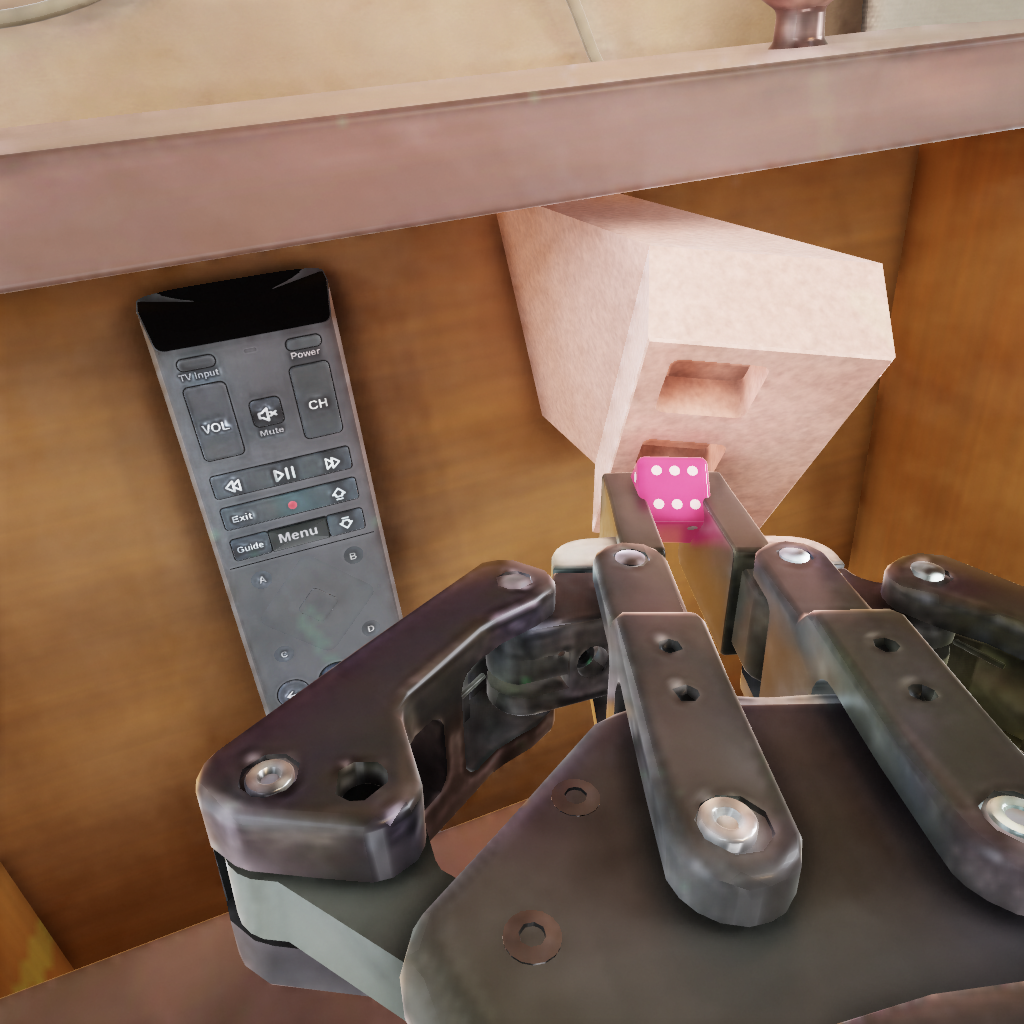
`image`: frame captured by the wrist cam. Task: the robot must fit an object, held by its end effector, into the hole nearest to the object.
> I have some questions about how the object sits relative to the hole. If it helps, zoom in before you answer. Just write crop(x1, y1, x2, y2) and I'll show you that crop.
crop(560, 360, 770, 570)
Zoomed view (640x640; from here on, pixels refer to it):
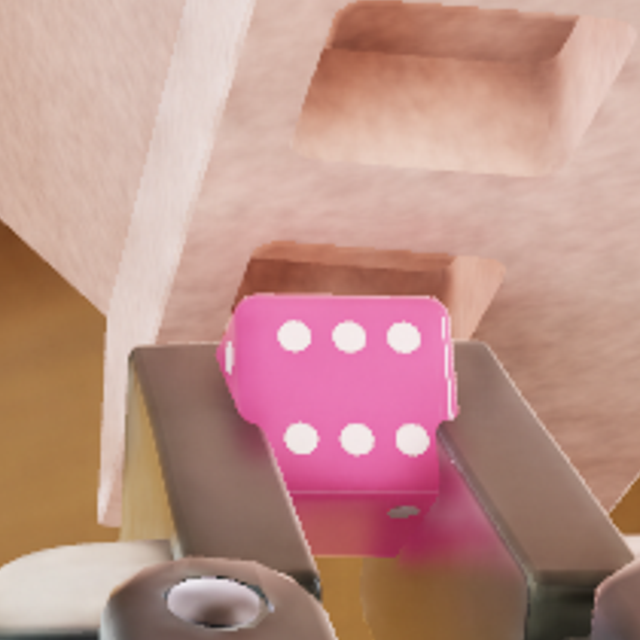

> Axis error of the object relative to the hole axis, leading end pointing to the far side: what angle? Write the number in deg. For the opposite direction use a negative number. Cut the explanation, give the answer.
-4.3

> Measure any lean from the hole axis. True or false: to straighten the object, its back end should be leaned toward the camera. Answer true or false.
true

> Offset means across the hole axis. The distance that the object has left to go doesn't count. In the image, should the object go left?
No

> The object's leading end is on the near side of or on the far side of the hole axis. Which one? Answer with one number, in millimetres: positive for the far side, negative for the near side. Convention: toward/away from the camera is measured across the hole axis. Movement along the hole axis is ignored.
-8

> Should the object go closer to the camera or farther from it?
Farther

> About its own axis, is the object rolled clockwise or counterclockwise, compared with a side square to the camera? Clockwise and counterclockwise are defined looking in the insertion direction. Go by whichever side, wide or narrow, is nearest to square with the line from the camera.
Clockwise

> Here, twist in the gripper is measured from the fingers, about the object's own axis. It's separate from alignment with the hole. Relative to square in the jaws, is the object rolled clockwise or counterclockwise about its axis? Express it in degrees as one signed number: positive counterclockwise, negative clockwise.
-2.0

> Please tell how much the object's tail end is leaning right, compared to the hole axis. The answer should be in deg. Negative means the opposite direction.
4.1

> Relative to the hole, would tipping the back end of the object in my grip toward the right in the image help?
No

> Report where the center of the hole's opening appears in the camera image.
(357, 309)

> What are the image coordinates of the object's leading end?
(321, 330)

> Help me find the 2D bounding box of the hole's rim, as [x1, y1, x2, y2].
[215, 238, 513, 374]

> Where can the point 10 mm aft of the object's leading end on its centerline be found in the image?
(331, 470)

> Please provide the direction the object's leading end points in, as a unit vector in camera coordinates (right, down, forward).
[0.00, -0.94, 0.35]

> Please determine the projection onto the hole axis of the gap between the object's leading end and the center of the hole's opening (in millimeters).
6 mm

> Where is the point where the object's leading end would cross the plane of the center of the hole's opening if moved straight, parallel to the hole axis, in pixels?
(321, 255)
